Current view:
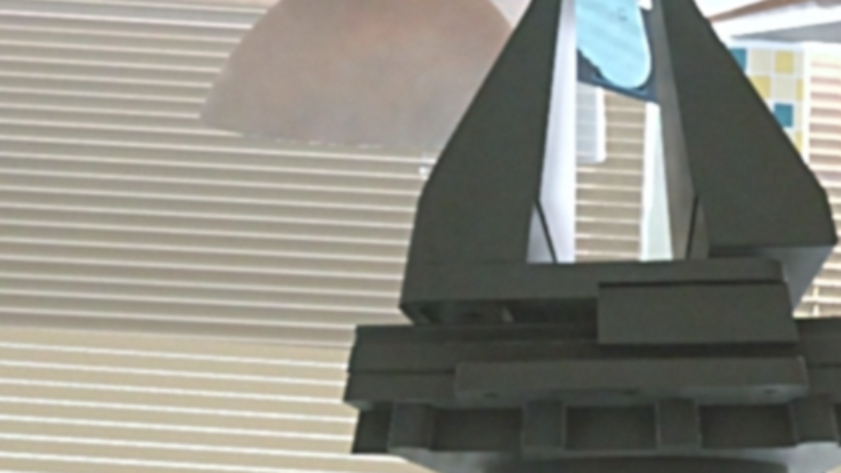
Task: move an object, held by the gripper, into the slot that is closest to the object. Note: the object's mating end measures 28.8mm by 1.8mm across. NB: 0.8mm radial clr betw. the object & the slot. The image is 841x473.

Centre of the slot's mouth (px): (619, 84)
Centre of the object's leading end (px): (619, 83)
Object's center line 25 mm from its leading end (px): (618, 73)

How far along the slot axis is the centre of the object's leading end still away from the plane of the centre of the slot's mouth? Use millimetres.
Hard to tell from nearly end-on: roughly 0 to 24 mm. A side view would help.
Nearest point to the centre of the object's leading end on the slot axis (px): (619, 84)
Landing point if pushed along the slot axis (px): (619, 83)
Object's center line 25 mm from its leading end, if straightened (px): (619, 85)

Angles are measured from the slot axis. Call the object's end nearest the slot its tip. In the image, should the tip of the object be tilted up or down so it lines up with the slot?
up

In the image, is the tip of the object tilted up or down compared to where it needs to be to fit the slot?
down

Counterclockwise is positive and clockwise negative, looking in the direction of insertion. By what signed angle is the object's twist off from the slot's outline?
-4°

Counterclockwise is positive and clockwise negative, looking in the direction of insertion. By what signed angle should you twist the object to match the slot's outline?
+4°

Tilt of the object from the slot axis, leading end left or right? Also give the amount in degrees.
2° right

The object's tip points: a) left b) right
b

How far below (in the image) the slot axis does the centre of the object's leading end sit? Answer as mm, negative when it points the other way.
-0.1
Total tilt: 14°
